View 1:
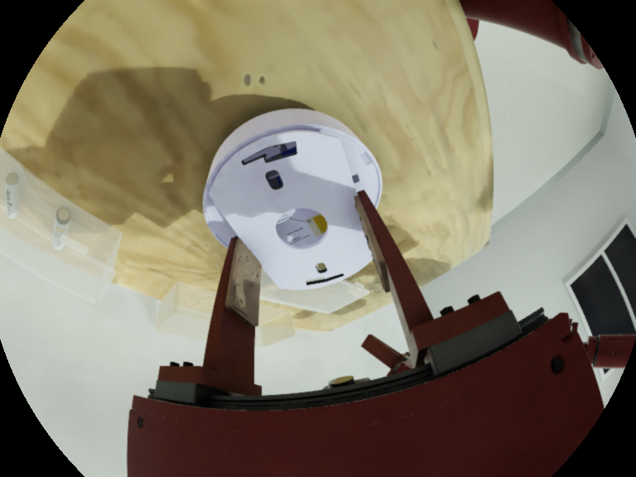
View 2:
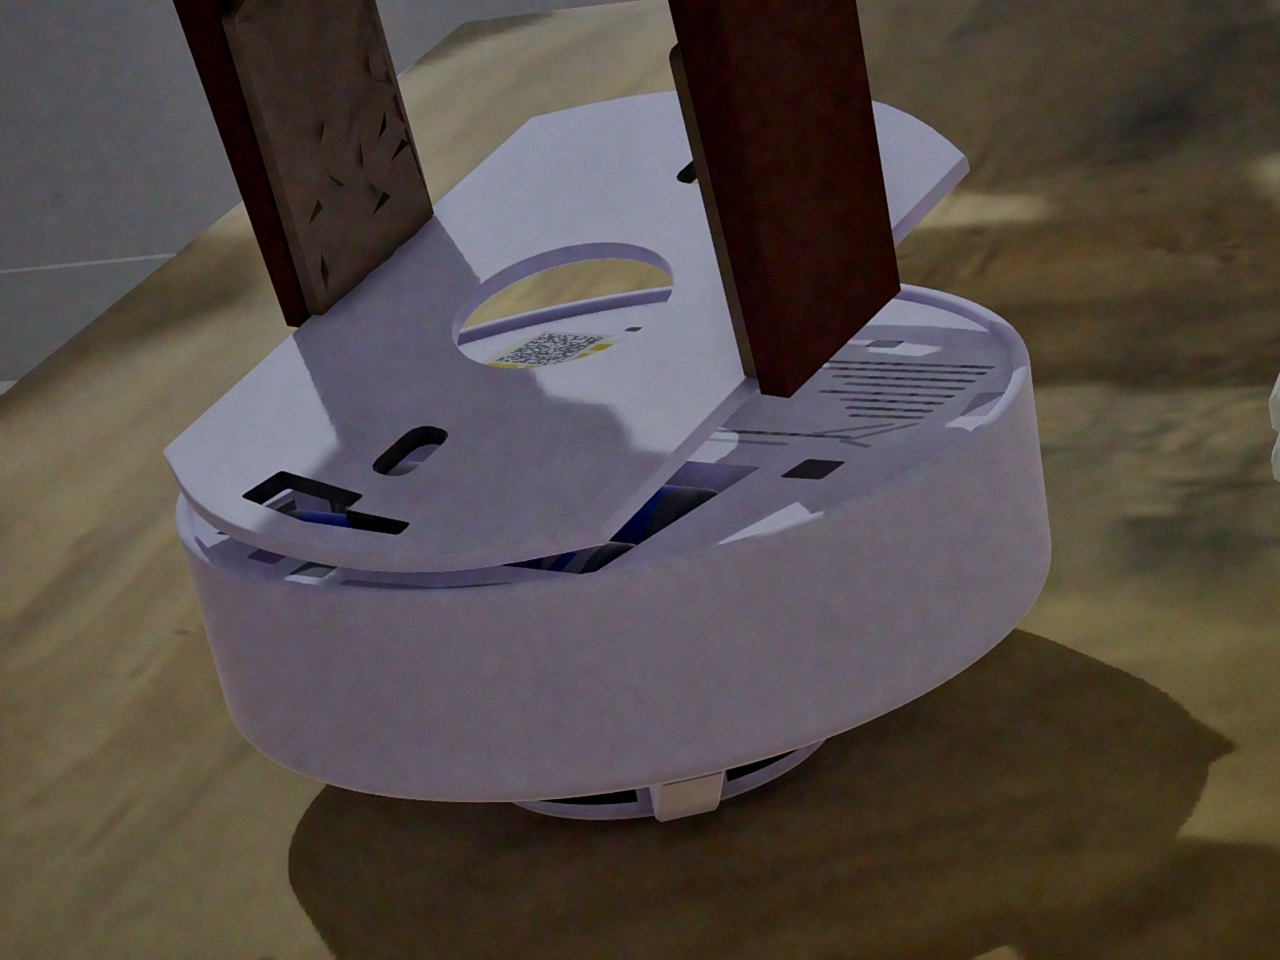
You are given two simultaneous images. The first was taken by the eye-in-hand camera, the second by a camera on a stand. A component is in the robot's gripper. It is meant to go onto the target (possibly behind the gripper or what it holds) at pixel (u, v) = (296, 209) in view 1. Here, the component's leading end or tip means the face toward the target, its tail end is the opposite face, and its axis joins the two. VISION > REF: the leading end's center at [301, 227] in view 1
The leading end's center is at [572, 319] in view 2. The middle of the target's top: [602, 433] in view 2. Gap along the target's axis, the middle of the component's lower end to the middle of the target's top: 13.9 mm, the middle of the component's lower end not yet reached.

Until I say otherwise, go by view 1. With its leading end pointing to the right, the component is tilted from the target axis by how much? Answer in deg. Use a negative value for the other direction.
7
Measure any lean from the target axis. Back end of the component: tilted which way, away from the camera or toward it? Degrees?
Toward the camera, 11°
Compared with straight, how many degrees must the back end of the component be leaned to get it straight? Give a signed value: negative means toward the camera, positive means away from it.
+11°
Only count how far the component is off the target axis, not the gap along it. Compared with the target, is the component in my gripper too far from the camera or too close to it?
It's too close to the camera.
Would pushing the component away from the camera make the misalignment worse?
No
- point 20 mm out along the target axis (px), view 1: [303, 238]
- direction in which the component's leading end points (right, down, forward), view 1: [-0.08, -0.66, 0.75]
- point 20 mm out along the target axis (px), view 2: [568, 266]
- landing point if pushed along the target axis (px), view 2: [595, 436]
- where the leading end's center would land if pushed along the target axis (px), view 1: [296, 208]
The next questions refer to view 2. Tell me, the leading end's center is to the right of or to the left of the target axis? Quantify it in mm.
left, 1 mm
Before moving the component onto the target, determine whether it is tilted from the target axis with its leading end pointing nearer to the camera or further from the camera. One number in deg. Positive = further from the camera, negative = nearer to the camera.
13
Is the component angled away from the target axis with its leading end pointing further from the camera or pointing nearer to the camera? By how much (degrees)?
further, 13°
